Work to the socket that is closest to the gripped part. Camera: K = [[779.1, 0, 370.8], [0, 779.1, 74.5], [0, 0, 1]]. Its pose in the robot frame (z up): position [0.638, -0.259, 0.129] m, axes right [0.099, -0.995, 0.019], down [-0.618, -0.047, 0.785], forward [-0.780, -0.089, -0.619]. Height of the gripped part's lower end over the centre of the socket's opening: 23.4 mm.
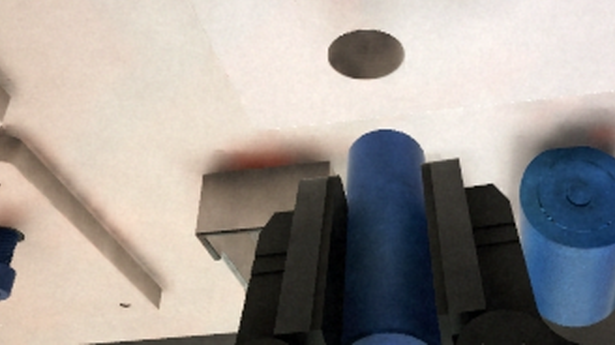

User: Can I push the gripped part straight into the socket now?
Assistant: No. Swing the gripped part's tail end 19 deg further from the camera, pivoting on its leading end. Move the gripped part 4 mm to the left and 5 mm nearer to the camera. Then slide it straight in.
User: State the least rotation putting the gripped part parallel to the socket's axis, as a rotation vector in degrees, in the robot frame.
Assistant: [3, -19, 0]
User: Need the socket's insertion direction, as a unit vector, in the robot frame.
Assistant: [0.00, 0.00, -1.00]
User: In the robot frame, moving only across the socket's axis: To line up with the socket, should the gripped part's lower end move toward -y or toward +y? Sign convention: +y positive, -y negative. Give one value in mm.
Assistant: 4
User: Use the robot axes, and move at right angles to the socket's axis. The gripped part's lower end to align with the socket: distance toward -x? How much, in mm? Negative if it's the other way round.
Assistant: -5
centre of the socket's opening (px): (365, 55)
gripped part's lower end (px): (386, 158)
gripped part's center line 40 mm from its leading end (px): (388, 315)
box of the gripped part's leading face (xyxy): [347, 127, 425, 188]
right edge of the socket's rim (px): (404, 54)
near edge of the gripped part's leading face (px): (385, 127)
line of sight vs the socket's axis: 50 deg
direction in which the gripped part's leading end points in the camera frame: [0.01, -0.54, 0.84]
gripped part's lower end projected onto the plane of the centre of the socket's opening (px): (383, 69)
